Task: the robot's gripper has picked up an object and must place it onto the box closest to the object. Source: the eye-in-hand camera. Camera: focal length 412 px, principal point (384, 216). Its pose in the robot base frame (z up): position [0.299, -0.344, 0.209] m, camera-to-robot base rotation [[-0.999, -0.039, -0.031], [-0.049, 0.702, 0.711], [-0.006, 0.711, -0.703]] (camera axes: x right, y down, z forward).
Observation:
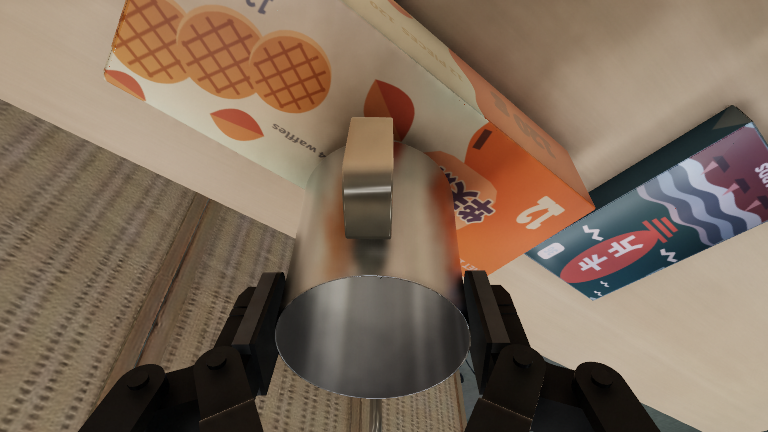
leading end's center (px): (378, 206)
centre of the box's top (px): (381, 153)
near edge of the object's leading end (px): (379, 138)
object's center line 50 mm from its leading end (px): (375, 279)
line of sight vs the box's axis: 36.7°
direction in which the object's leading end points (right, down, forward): [0.01, -0.59, 0.81]
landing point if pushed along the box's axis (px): (378, 189)
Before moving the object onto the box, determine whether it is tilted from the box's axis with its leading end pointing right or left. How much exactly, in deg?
right, 0.6°
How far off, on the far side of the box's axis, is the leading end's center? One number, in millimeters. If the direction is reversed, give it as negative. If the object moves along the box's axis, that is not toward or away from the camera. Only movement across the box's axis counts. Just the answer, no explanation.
23
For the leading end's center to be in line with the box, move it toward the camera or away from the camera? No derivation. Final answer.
toward
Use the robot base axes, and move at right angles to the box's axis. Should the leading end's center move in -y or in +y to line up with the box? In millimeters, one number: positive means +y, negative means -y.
-23
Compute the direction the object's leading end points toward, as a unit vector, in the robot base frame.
[-0.01, 0.16, -0.99]
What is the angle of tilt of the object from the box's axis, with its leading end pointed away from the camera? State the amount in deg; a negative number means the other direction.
9.3
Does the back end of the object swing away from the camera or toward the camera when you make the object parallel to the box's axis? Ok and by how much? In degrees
away, 9.3°
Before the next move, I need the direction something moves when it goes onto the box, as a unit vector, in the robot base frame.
[0.00, 0.00, -1.00]
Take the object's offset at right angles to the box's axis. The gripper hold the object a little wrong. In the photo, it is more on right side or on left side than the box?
Left side
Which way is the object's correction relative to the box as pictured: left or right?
Right
